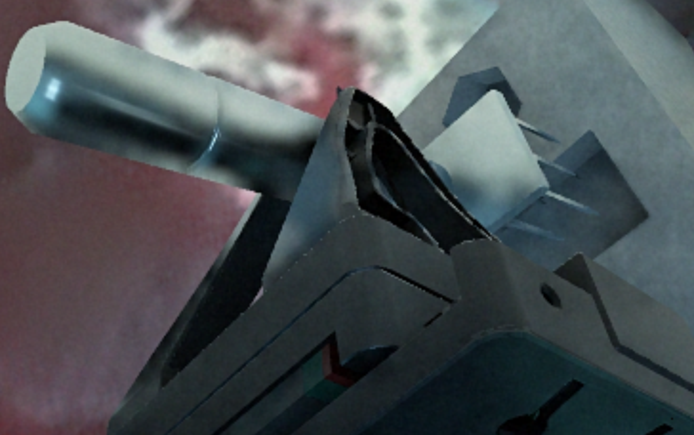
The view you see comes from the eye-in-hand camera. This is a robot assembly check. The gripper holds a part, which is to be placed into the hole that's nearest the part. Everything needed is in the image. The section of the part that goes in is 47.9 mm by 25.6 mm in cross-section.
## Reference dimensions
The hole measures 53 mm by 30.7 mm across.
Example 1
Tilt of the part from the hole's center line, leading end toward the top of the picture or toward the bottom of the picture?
down

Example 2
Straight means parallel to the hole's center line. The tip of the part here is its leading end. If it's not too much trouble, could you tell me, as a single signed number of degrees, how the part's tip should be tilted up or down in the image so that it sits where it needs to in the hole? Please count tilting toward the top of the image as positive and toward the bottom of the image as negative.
+9.6°

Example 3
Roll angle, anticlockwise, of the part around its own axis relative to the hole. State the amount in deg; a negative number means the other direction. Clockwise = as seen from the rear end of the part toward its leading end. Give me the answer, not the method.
-1.1

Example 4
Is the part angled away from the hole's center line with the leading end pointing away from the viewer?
no
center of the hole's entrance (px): x=550, y=227
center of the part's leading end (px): x=514, y=227
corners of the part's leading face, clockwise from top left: x=439, y=237, x=561, y=141, x=601, y=214, x=469, y=308
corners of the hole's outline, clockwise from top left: x=466, y=236, x=590, y=128, x=650, y=216, x=513, y=319
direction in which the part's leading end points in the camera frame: [0.68, 0.18, 0.71]
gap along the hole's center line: 19.0 mm
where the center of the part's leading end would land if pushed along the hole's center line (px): x=550, y=228
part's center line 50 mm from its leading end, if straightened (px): x=393, y=223
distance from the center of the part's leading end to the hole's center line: 0.3 mm
